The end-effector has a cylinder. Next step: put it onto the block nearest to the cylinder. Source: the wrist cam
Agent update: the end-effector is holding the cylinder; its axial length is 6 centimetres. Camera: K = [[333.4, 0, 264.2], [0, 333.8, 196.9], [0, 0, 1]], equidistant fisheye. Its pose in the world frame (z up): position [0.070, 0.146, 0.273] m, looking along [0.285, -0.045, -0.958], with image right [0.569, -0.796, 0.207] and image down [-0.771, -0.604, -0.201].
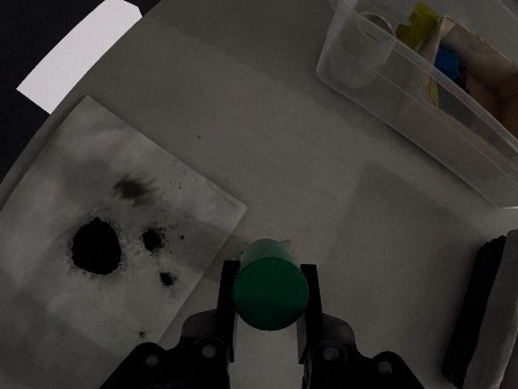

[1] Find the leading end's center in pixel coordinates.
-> [266, 264]
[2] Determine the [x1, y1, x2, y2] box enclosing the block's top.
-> [240, 238, 304, 303]
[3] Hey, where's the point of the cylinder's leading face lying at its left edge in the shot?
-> [239, 263]
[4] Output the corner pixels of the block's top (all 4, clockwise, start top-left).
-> [240, 251], [291, 238], [304, 288], [254, 303]
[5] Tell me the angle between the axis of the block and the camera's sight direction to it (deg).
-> 13°
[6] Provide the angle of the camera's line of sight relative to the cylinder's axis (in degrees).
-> 12°
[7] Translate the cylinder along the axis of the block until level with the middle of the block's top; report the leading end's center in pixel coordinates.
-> [264, 264]
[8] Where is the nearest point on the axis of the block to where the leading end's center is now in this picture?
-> [275, 271]
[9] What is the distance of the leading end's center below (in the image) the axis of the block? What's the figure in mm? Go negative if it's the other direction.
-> -3.4
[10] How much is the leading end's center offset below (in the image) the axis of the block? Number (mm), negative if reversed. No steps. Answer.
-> -3.4
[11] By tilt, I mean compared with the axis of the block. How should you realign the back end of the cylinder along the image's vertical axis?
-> Tilt it up
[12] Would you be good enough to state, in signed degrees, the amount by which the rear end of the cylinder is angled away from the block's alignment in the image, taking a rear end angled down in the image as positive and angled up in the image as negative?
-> +12°
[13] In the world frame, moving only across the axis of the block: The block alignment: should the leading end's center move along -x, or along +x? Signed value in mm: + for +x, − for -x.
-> 0.3
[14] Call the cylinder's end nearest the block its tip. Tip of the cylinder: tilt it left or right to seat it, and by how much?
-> Left by 10°
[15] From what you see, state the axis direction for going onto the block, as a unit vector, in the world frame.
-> [0.00, 0.00, -1.00]
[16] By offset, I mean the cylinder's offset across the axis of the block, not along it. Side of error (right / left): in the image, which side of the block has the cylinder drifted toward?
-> Left
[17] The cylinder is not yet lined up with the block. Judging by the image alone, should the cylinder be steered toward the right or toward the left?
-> Toward the right
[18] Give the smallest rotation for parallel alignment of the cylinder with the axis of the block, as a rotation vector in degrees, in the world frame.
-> [1, 16, 0]
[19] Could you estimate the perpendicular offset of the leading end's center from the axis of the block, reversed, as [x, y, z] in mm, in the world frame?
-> [0.3, -6.3, 0.0]
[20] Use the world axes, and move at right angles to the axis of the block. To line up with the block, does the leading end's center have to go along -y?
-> yes
